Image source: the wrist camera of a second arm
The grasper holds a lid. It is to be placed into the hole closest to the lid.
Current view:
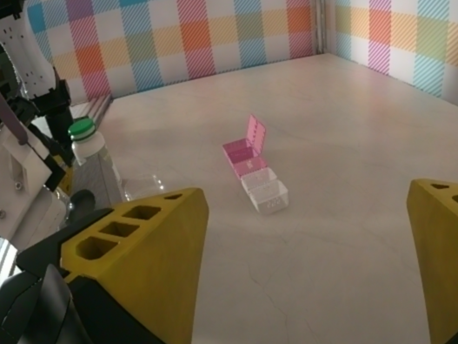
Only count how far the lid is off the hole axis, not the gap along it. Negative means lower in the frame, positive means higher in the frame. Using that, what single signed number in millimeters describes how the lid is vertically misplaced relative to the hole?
-16 mm

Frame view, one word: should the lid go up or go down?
up

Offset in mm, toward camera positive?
-24 mm
